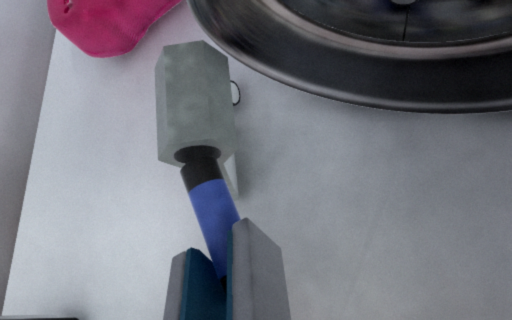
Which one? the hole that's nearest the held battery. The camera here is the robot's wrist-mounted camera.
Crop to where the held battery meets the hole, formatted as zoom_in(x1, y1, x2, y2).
zoom_in(120, 110, 310, 300)
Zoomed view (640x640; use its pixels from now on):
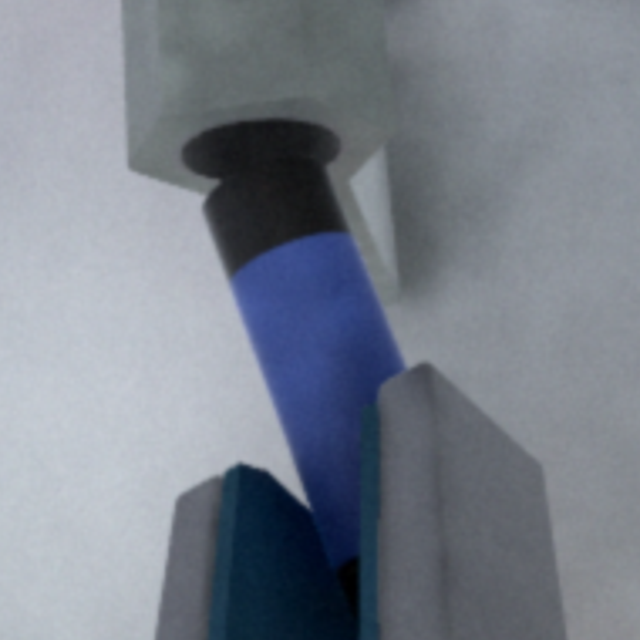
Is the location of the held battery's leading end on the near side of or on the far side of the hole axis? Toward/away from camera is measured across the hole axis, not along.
Near side
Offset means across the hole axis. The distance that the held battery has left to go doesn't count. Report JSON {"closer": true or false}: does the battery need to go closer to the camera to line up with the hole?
{"closer": false}
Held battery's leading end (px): [258, 175]
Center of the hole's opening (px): [261, 152]
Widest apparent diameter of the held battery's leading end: 126 px
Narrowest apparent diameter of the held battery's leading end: 47 px
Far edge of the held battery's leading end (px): [260, 198]
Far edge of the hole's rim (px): [263, 182]
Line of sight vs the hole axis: 67°
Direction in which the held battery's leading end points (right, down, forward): [-0.38, -0.86, 0.33]
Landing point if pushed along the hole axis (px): [256, 142]
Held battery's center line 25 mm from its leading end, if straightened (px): [275, 403]
